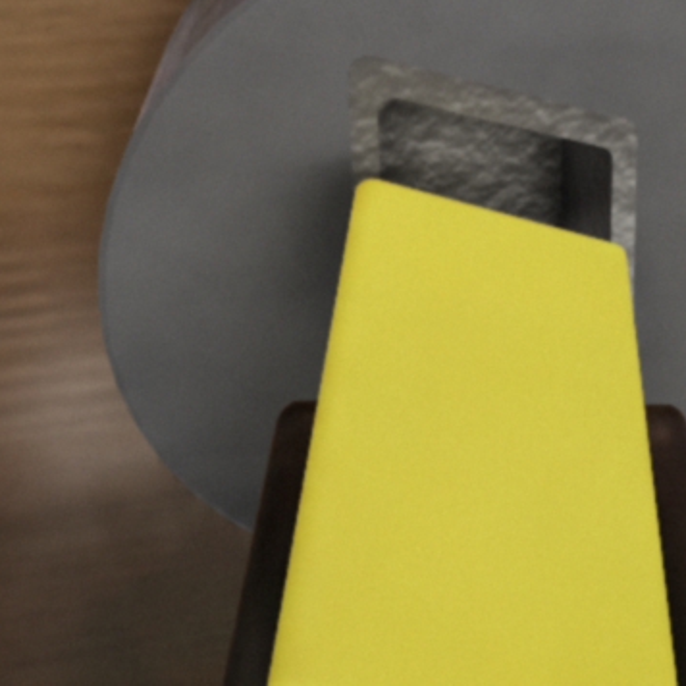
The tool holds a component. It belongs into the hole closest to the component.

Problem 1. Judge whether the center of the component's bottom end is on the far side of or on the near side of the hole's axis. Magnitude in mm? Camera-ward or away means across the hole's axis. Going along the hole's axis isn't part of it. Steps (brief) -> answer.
Leading end at (492,327), hole at (501,274)
Gap along the axis ≈ 12.6 mm
Pushed straight in, it lands at (473,260)
Its miss has a component of 22.8 px to the near side
Scale that way ≈ 6.92 px/mm
Offset = 22.8 / 6.92 = 3.3 mm
Answer: 3.3 mm to the near side
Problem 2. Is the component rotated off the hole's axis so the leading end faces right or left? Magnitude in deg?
16° right
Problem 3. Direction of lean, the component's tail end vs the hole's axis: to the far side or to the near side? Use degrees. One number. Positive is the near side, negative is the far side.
-16
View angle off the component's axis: 57°
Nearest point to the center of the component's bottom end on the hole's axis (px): (524,342)
